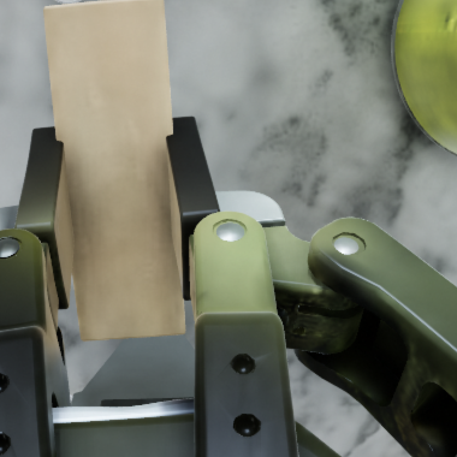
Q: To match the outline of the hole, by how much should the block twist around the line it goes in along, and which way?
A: Clockwise, 2.6°.
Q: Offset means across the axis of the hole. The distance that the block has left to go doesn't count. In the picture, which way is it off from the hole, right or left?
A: left
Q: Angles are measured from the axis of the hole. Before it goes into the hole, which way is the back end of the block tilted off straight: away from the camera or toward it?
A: The back end is tilted 2.9° toward the camera.
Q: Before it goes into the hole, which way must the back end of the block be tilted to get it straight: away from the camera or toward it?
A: The back end must be tilted 2.9° away from the camera.
